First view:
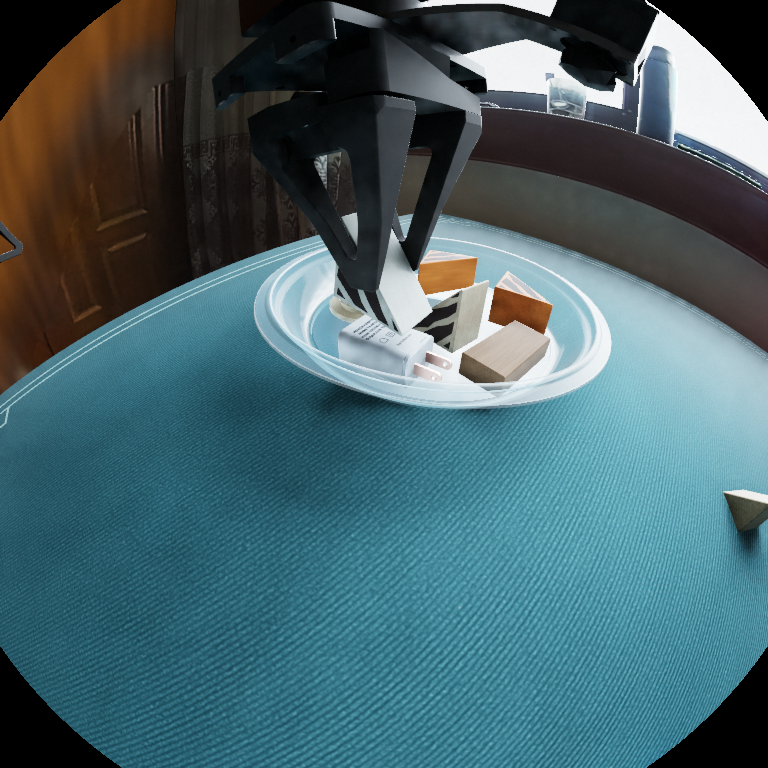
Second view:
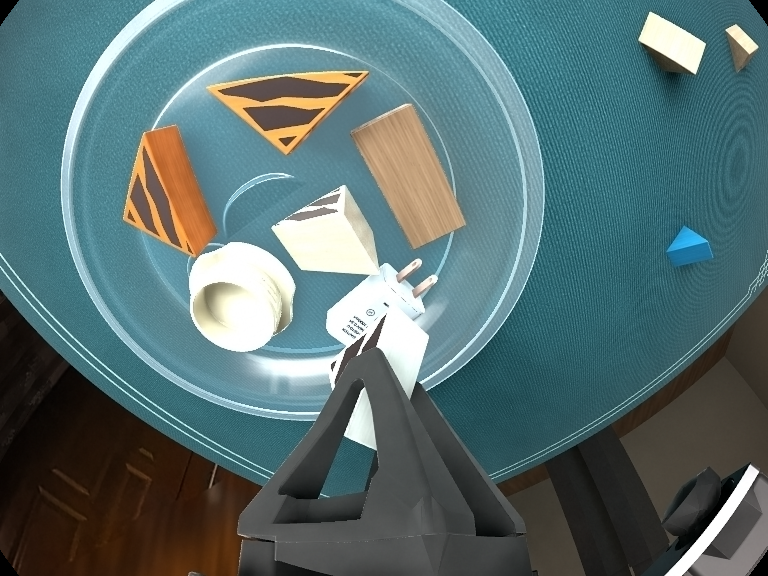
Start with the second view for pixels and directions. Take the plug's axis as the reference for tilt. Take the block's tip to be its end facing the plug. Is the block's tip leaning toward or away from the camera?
It's leaning away from the camera.
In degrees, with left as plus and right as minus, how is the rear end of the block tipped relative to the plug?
-12°
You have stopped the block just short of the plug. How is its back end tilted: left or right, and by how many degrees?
Right, 12°
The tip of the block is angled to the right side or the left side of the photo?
It is angled to the left side.
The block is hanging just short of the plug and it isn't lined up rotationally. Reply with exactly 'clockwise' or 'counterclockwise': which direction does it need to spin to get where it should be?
counterclockwise
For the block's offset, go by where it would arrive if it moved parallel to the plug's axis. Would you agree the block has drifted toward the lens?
No
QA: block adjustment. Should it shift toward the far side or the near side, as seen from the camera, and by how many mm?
Near side, 2 mm
